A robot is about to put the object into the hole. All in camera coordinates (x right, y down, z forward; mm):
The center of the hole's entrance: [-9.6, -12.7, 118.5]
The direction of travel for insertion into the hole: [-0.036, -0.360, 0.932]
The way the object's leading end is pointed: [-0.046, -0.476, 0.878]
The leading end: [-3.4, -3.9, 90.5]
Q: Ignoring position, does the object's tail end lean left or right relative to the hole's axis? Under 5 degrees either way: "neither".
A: neither
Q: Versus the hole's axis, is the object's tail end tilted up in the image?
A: no
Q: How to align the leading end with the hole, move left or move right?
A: left
